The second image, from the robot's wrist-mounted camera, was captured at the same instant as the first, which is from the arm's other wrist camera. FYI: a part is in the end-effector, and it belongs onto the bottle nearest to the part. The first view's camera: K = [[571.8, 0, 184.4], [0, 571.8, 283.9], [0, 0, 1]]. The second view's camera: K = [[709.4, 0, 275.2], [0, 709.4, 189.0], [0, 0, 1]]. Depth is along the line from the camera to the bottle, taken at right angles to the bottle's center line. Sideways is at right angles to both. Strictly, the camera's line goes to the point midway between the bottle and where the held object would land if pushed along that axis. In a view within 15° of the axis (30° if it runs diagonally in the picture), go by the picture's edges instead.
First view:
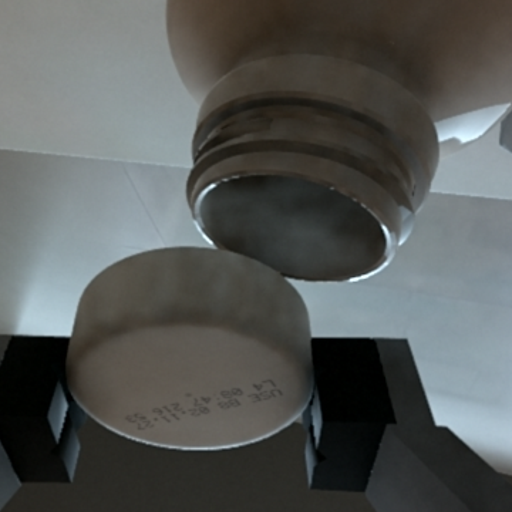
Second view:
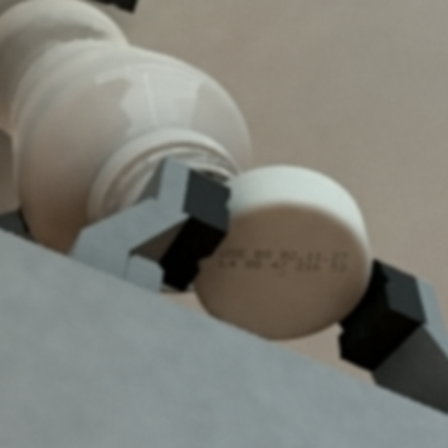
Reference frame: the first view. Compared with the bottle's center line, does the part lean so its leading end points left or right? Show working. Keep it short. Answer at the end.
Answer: Leading end at [192, 328]
10 mm back along its center line: [189, 378]
If it were straight, that would be at [174, 384]
The difference has a component of 13.6 px right
At about 6.31 px/mm, that's 13.6 / 6.31 = 2.2 mm
Its rear end leans asin(2.2 / 10) = 13° that way, so its leading end points left
Answer: left
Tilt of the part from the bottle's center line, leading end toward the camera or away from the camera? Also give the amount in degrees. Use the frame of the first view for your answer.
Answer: away, 21°
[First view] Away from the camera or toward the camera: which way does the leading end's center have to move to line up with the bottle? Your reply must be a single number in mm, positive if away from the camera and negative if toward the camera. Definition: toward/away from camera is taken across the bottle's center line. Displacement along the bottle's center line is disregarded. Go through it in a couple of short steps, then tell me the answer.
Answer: The first view: leading end at [192, 328], bottle at [288, 234]
The second view: leading end at [278, 240], bottle at [190, 232]
Let g be the gap along the axis, d the offset away from the first view's camera, and s the offset to the right in the first view
s ≈ -10.7 mm
In the first view it looks 18.9 mm out along the axis: 0.87 g + 0.49 d + 0.03 s = 18.9
In the second view it looks 13.7 mm across the axis (right is positive): 0.94 d - 0.34 s = 13.7
Solving: g = 16.1 mm, d = 10.7 mm
Answer: -10.7
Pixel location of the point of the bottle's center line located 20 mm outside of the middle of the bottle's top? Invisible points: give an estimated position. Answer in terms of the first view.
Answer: [257, 350]
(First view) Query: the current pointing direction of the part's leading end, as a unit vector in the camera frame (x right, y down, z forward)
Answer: [0.06, -0.73, 0.68]
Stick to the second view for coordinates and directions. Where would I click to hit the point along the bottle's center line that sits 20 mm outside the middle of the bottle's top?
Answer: [222, 270]
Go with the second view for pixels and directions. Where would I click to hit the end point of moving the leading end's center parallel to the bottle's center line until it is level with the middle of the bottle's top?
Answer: [248, 213]
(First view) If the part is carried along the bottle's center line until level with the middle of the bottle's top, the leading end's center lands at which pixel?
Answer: [218, 246]
